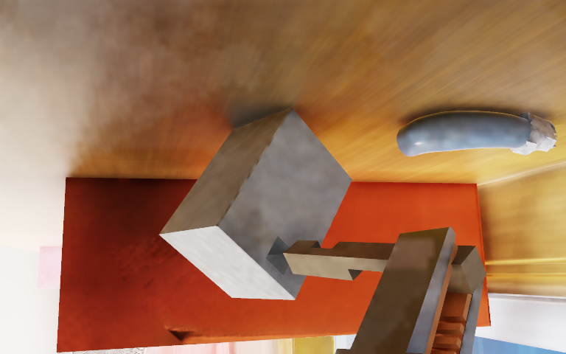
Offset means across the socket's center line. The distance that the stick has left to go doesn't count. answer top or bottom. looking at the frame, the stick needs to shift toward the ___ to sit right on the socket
top
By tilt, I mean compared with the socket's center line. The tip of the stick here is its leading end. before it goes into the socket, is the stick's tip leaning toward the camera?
no
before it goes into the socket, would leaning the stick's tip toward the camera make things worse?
no
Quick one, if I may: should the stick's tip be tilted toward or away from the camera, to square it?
Toward
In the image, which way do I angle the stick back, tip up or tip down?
Tip down
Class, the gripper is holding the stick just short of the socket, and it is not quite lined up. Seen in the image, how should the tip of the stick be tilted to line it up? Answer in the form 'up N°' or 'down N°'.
down 5°
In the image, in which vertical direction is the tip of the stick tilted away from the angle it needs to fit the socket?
Up
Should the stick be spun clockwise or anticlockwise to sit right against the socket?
anticlockwise
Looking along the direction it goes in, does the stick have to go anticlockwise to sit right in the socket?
Yes
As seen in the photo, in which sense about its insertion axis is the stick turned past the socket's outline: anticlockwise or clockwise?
clockwise
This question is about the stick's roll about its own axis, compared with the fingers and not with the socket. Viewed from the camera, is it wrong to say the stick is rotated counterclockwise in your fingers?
Yes
